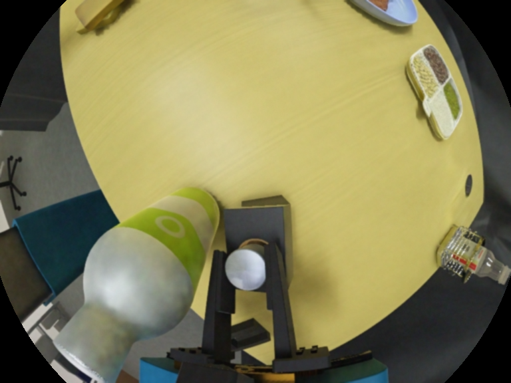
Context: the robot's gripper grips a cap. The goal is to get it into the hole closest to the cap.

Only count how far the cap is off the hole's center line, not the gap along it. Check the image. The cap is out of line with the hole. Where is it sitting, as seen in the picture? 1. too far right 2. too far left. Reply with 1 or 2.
1

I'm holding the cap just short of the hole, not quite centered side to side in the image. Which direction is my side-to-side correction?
Leftward.

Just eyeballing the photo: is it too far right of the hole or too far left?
It's too far right.

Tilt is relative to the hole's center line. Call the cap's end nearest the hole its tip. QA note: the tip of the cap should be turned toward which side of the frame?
Right

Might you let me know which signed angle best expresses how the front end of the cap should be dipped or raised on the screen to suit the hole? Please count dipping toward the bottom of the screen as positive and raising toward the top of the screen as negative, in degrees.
-6.0°

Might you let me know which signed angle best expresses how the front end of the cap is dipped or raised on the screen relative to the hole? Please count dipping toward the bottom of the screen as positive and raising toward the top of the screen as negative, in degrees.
+6.0°

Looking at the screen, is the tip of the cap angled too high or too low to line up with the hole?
Too low

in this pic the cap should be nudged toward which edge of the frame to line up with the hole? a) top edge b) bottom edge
b

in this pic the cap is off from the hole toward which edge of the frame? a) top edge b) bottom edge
a
